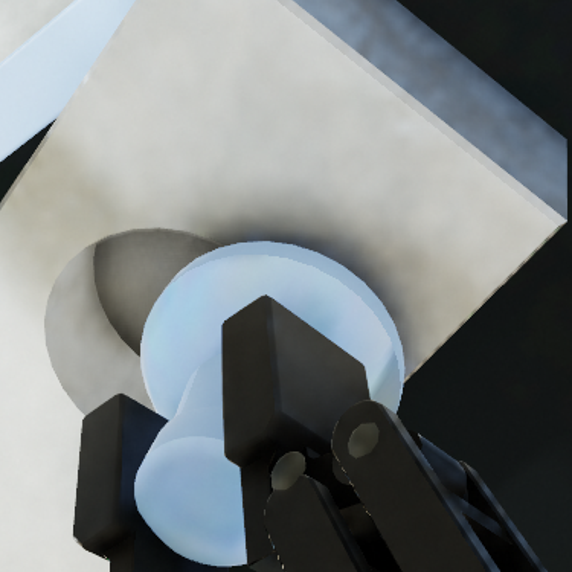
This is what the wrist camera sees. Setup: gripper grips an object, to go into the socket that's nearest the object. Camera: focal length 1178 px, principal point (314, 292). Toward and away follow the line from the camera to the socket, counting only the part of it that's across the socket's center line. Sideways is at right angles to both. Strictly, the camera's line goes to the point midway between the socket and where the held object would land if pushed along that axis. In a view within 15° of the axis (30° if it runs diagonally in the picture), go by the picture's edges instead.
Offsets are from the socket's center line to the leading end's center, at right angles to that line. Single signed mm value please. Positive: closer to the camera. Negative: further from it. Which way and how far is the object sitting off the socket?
6.5

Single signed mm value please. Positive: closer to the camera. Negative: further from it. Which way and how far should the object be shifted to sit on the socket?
-6.5

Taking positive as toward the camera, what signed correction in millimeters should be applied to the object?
-6.5 mm

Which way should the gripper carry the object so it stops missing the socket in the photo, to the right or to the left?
It should carry it to the left.

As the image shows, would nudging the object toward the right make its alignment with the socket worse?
Yes
